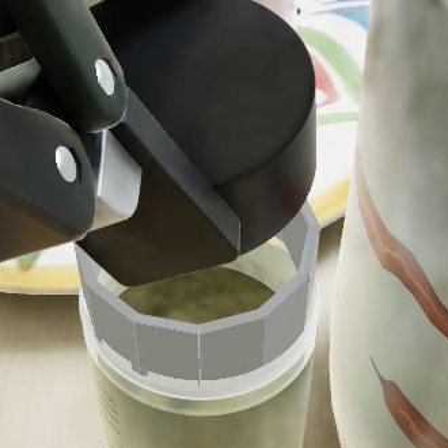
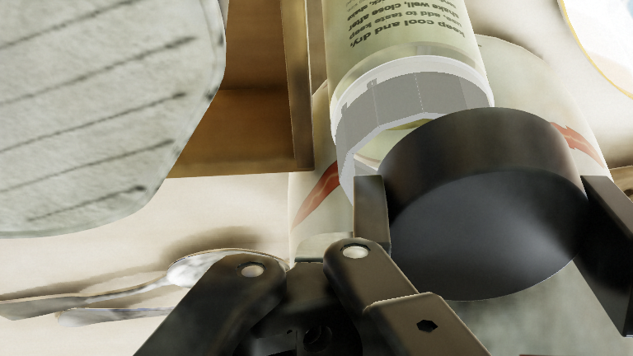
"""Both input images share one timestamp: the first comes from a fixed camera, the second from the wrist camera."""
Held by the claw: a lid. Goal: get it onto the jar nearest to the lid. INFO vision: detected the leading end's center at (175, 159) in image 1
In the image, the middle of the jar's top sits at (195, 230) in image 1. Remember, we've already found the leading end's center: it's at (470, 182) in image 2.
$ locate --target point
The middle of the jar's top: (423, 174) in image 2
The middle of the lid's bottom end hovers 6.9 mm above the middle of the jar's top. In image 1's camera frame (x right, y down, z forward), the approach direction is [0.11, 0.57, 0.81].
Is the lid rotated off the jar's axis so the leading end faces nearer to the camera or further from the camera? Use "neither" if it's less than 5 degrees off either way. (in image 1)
neither
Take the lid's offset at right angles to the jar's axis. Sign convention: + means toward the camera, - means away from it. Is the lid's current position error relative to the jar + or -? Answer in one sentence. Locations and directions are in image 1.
The error is -.
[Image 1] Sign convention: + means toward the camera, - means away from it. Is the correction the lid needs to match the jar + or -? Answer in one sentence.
The correction is +.
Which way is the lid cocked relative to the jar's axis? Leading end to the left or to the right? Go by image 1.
Right
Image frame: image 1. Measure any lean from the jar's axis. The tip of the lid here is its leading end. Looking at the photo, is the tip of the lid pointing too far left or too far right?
It's pointing too far right.
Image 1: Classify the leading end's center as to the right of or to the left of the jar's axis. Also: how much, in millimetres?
3 mm left
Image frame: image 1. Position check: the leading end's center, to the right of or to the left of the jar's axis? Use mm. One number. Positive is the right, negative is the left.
-3
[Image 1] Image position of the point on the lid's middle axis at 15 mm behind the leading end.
(167, 101)
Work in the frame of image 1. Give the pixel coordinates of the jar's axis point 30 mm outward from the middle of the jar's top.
(189, 110)
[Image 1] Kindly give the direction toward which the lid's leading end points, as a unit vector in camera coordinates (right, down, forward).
[0.16, 0.56, 0.81]
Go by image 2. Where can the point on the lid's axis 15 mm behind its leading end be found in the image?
(481, 227)
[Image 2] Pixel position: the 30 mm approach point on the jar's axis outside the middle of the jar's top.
(441, 268)
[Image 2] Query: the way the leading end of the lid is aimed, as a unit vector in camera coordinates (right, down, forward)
[-0.02, -0.71, 0.70]
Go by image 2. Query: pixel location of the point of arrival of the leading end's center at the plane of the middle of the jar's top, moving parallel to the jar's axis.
(465, 162)
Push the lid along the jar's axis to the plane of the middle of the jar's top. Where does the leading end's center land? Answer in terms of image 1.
(177, 184)
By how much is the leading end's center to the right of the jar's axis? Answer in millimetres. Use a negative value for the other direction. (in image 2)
11
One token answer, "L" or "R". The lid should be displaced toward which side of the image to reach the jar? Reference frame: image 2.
L
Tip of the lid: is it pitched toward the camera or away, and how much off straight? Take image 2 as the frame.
Away, 3°
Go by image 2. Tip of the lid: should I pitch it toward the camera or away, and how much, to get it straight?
Toward, 3°
